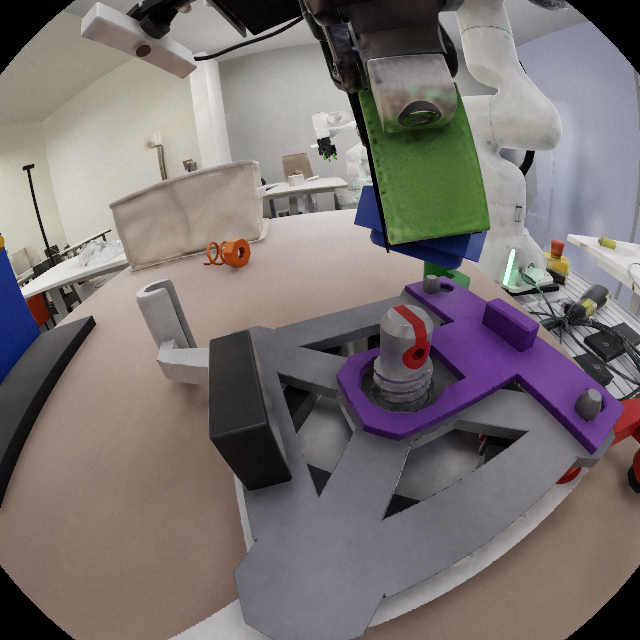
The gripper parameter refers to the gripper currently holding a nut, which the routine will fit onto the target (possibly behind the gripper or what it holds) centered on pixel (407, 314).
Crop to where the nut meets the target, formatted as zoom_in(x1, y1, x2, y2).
zoom_in(350, 190, 510, 350)
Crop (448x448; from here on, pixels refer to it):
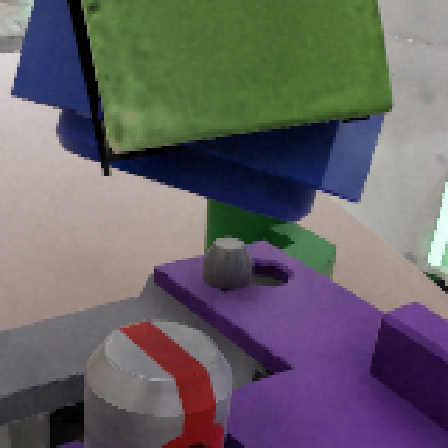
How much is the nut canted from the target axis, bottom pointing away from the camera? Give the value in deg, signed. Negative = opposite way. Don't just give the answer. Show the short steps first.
If it were straight, the nut would be seen about 71° from end-on
It's seen about 87° from end-on
Its rear end leans 87 - 71 = 16° away from the camera, so its bottom points towards the camera
So: -16
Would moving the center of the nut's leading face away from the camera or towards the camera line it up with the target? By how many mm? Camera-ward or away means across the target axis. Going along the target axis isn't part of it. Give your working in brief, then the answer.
Bottom at [180, 182], target at [160, 347]
Gap along the axis ≈ 15.4 mm
Pushed straight on, it lands at [174, 311]
Its miss has a component of 36.8 px away from the camera
Scale that way ≈ 4.57 px/mm
Offset = 36.8 / 4.57 = 8.1 mm
So: 8.1 mm towards
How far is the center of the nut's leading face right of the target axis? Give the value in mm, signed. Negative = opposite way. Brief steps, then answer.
Bottom at [180, 182], target at [160, 347]
Gap along the axis ≈ 15.4 mm
Pushed straight on, it lands at [174, 311]
Its miss has a component of 11.8 px right
Scale that way ≈ 9.06 px/mm
Offset = 11.8 / 9.06 = 1.3 mm
So: 1.3
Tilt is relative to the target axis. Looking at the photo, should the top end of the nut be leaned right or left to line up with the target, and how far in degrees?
Left, 15°
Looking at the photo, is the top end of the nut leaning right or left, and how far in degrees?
Right, 15°
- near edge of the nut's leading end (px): [192, 194]
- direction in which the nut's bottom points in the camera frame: [-0.22, 0.91, 0.36]
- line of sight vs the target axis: 59 degrees
